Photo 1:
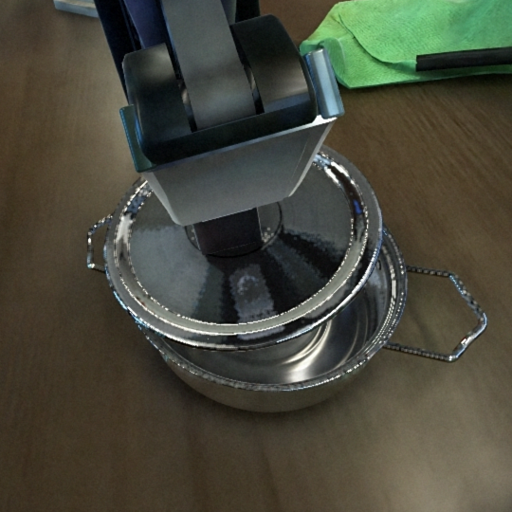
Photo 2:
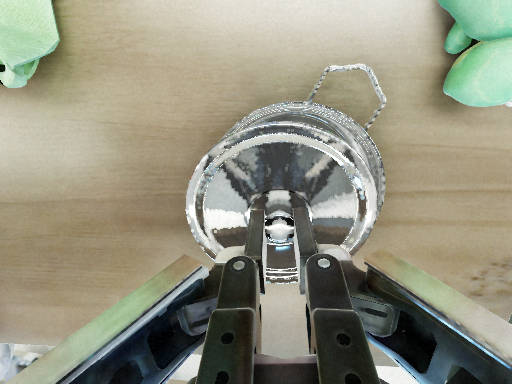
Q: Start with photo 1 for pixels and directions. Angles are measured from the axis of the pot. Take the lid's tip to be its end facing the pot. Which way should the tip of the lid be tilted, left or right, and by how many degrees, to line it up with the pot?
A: Left, 8 degrees
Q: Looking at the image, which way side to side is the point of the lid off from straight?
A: Right
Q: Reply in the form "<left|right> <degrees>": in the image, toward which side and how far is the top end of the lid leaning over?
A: left 8
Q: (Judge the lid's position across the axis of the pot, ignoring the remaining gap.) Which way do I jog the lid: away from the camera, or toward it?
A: toward
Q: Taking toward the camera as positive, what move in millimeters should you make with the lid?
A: 6.3 mm
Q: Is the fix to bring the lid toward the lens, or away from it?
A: Toward the lens, 6.3 mm.
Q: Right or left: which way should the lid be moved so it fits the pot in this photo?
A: right
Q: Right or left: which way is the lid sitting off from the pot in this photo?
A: left
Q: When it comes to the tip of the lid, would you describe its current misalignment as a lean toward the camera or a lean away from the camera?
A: Away
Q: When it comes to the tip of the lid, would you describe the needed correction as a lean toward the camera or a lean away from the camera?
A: Toward
